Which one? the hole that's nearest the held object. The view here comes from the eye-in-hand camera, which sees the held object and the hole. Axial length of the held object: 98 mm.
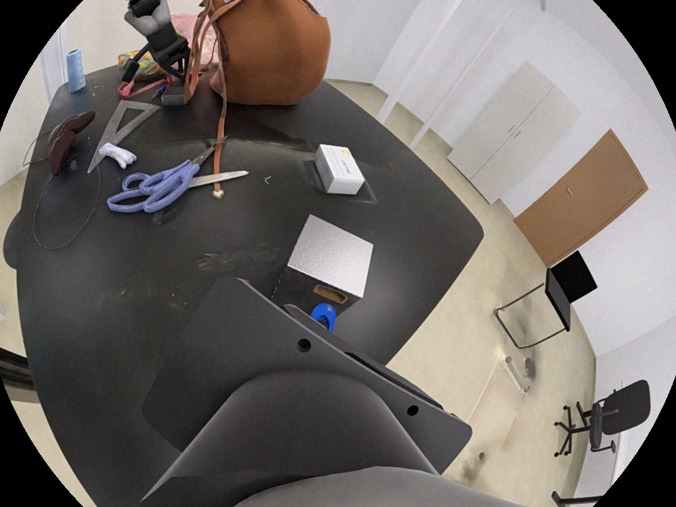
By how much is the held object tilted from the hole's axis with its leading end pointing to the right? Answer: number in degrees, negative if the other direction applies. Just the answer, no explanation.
1

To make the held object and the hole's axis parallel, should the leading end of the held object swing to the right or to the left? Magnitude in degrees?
Left, 1°

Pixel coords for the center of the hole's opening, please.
[330, 294]

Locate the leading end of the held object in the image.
[327, 305]

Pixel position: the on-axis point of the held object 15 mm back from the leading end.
[322, 322]

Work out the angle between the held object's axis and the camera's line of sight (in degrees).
61°

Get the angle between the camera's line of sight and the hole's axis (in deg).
62°

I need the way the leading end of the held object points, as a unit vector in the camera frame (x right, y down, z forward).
[0.23, -0.72, 0.66]

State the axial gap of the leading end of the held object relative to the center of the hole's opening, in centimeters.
1.06 cm

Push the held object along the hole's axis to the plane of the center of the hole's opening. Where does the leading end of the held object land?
[330, 293]

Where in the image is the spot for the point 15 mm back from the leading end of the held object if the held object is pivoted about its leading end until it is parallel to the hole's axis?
[322, 322]

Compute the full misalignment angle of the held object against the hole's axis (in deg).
4°
